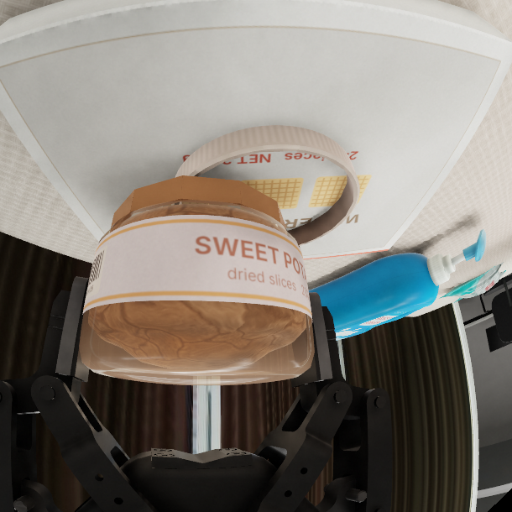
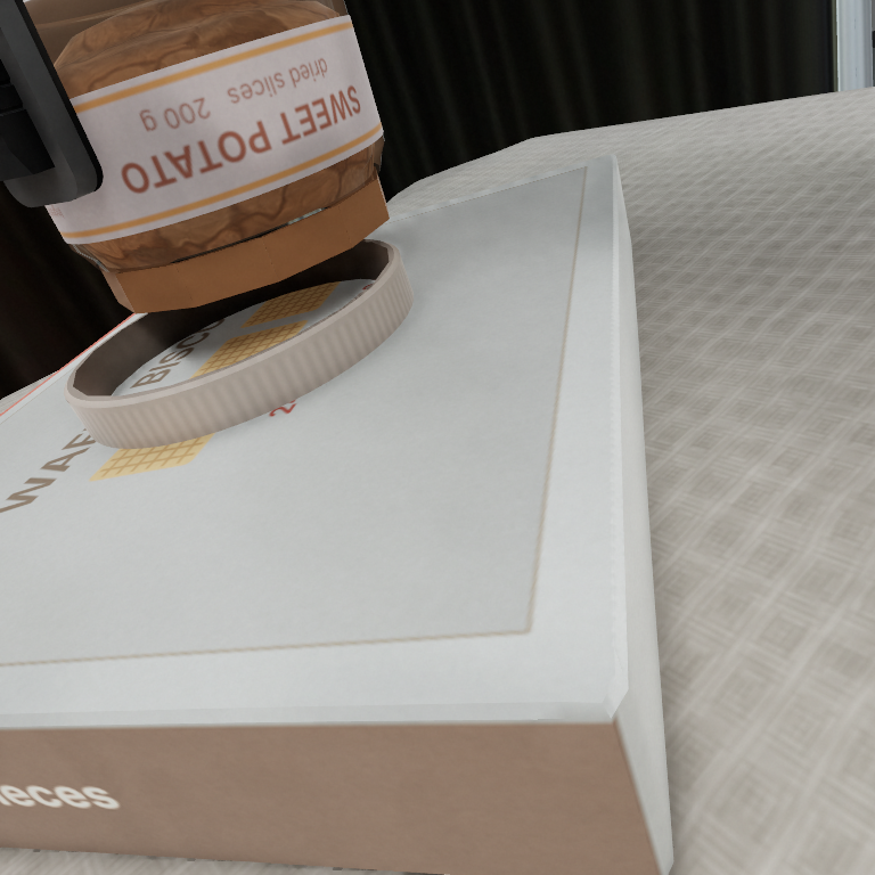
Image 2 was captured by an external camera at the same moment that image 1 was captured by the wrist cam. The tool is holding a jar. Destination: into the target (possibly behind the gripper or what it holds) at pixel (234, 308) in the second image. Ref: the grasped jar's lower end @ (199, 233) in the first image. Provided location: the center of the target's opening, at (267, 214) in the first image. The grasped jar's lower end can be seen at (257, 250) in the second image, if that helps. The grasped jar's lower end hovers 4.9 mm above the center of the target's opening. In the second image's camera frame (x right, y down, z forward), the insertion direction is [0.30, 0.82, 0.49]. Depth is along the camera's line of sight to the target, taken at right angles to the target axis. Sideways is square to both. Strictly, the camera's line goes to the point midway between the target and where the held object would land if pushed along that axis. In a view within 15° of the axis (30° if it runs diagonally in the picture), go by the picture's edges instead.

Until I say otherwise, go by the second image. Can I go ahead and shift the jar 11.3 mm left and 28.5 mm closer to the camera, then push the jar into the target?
No. Swing the jar's back end 2° left, pivoting on its leading end. Then make that move, and slide it straight in.
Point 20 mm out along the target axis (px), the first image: (272, 256)
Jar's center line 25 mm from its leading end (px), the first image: (198, 286)
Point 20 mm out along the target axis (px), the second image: (193, 226)
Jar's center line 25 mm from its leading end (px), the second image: (217, 155)
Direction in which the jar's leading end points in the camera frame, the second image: [0.26, 0.82, 0.51]
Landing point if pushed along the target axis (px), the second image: (265, 268)
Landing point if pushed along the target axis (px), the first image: (199, 223)

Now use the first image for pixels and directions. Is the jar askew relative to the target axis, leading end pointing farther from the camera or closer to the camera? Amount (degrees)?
2° farther

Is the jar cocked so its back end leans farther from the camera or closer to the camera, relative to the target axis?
Closer
